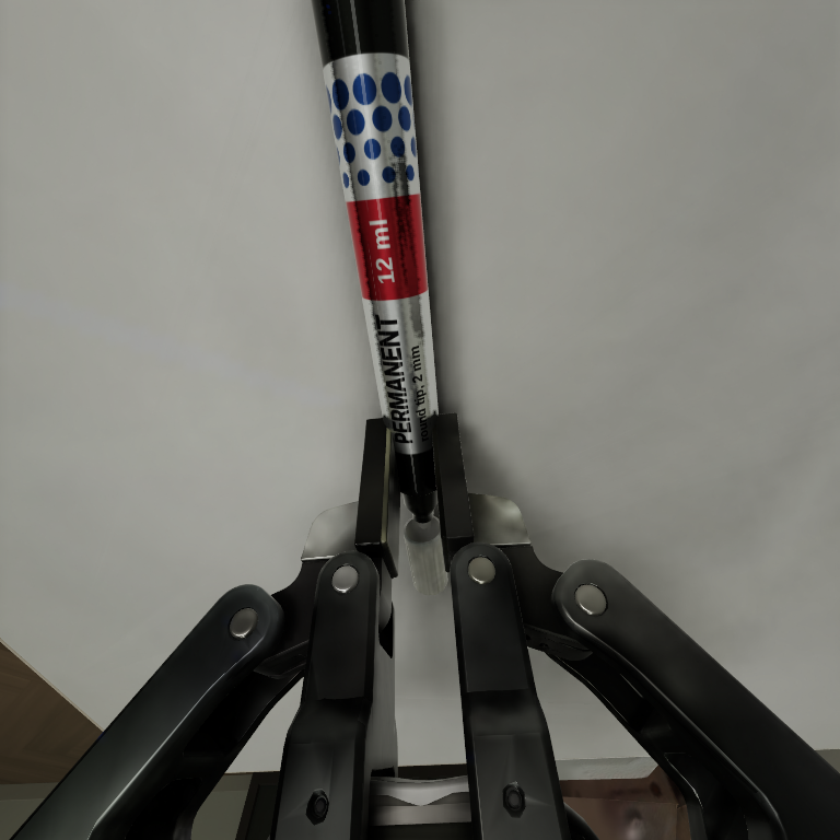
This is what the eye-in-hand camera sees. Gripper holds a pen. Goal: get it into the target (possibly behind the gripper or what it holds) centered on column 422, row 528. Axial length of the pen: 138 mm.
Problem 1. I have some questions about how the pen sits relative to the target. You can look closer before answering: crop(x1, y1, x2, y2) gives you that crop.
crop(380, 440, 490, 550)
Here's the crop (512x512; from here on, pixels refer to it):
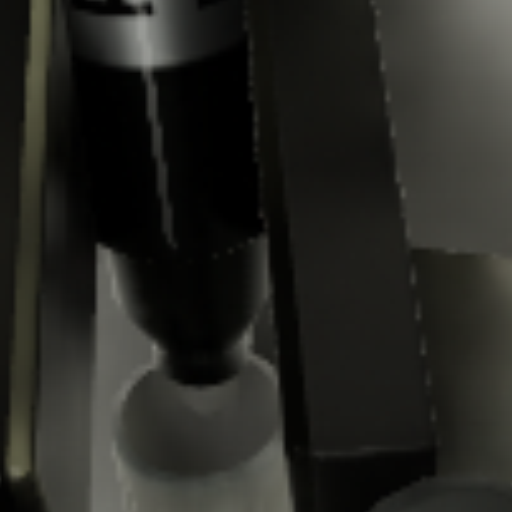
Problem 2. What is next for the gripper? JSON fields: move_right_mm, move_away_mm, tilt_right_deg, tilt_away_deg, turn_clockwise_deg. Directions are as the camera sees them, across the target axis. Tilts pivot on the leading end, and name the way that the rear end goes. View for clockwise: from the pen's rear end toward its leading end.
{"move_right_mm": -0.7, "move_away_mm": 0.3, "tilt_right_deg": -1, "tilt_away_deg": 0, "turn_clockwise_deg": 0}
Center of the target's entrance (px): (200, 411)
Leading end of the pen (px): (210, 412)
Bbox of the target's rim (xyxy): [121, 351, 280, 474]
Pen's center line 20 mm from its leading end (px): (183, 199)
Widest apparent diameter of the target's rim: 162 px
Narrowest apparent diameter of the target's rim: 122 px
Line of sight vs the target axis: 43°
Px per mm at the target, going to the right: 13.9
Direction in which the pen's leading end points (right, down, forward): [0.10, 0.85, 0.52]
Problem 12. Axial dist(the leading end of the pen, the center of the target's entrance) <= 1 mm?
Yes
